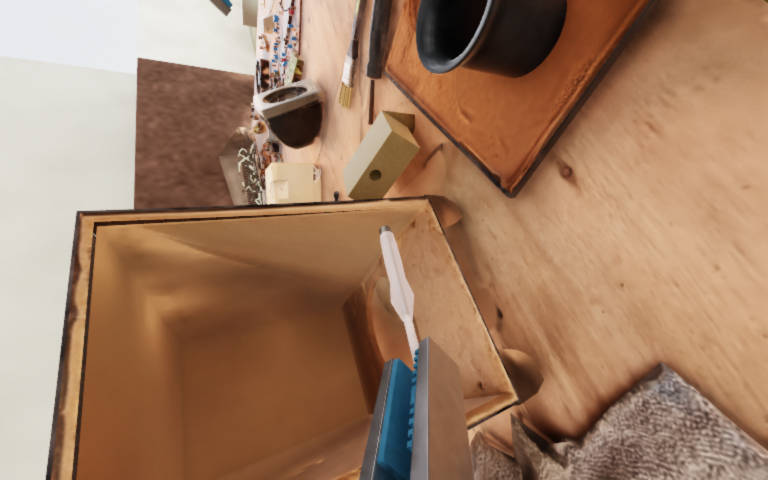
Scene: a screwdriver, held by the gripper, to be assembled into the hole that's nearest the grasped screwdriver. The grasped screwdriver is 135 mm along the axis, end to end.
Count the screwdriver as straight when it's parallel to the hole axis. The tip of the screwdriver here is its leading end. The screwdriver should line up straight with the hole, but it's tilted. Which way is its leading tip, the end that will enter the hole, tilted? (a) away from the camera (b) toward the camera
a
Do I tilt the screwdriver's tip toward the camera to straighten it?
Yes.
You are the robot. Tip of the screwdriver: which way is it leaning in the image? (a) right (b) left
a
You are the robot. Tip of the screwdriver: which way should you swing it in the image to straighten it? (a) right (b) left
b
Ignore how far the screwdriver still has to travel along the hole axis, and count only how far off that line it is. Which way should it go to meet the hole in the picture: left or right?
Right
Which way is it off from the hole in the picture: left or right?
Left
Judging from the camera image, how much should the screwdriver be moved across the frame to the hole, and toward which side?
5.8 mm toward the right
